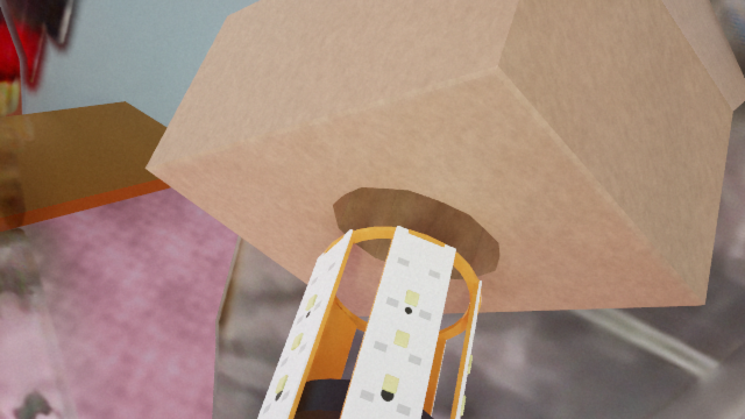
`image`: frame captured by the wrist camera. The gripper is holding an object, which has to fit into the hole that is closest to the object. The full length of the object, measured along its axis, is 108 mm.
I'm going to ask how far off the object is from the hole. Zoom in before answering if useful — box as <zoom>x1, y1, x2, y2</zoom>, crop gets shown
<zoom>240, 99, 560, 419</zoom>
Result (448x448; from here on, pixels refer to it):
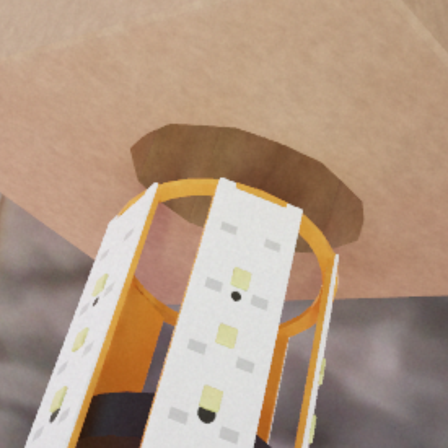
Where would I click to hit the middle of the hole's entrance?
[245, 192]
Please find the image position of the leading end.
[222, 262]
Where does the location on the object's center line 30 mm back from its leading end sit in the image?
[183, 410]
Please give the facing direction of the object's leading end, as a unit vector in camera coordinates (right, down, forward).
[0.22, -0.67, 0.71]
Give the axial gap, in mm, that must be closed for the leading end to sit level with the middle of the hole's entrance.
13.0 mm
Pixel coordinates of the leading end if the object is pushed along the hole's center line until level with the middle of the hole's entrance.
[244, 197]
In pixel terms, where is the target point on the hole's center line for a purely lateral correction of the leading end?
[223, 259]
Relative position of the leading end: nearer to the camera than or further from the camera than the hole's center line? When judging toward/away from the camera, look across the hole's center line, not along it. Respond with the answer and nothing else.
Further
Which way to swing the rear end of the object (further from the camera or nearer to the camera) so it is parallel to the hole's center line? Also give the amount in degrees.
Further, 18°
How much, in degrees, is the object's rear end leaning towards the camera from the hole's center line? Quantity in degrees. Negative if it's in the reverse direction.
18
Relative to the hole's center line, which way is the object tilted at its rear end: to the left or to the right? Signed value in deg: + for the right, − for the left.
3
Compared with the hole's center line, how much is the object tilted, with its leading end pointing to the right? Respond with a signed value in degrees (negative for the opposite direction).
-3
